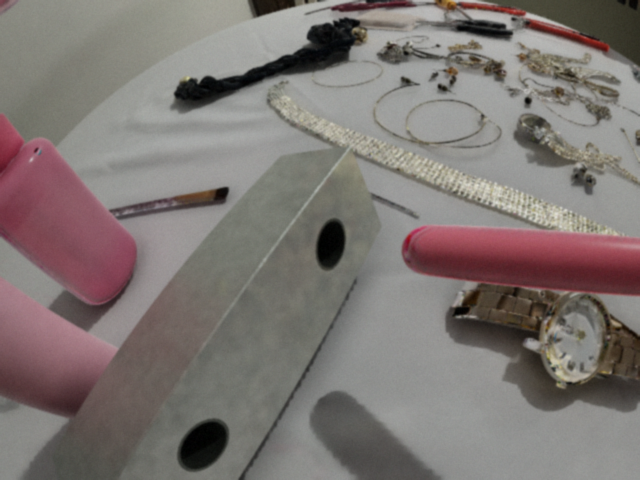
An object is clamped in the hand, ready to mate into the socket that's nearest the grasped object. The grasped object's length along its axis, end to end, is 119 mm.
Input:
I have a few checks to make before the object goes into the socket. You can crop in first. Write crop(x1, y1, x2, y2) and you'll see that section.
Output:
crop(270, 60, 610, 400)
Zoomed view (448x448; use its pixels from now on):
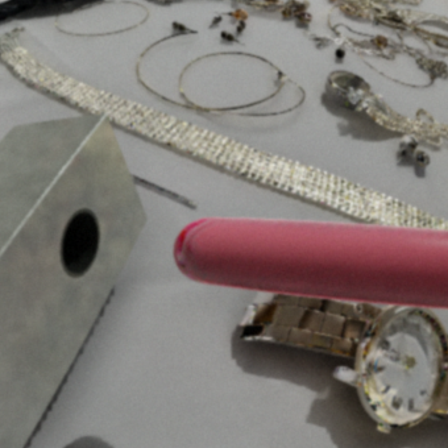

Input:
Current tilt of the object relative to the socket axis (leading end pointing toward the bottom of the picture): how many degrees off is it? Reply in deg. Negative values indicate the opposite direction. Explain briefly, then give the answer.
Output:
Leading end at [175, 247]
30 mm back along its center line: [331, 260]
If it were straight, that would be at [331, 262]
The difference has a component of 2.3 px toward the top of the picture
At about 5.92 px/mm, that's 2.3 / 5.92 = 0.4 mm
Its rear end leans asin(0.4 / 30) = 1° that way, so its leading end points toward the bottom of the picture
So: 1

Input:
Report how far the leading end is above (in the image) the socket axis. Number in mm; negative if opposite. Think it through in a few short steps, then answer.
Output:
Leading end at [175, 247], socket at [81, 242]
Gap along the axis ≈ 21.0 mm
Pushed straight in, it lands at [87, 239]
Its miss has a component of 4.3 px toward the top of the picture
Scale that way ≈ 4.56 px/mm
Offset = 4.3 / 4.56 = 0.9 mm
So: 0.9

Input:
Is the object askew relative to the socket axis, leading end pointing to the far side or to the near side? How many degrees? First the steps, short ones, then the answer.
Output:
If it were straight, the object would be seen about 69° from end-on
It's seen about 67° from end-on
Its rear end leans 69 - 67 = 2° to the near side, so its leading end points to the far side
So: 2 degrees to the far side

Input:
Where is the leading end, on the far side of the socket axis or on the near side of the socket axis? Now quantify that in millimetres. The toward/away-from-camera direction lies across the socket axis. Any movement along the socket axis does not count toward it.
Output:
2.3 mm to the far side

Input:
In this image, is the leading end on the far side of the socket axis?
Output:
Yes

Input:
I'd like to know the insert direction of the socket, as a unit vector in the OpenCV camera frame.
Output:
[-0.79, -0.08, 0.61]

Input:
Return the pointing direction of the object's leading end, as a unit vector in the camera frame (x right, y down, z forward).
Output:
[-0.77, -0.06, 0.63]

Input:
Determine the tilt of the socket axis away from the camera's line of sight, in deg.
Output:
55

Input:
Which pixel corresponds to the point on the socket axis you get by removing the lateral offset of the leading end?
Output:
[171, 252]

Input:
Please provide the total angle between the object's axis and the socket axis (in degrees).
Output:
2
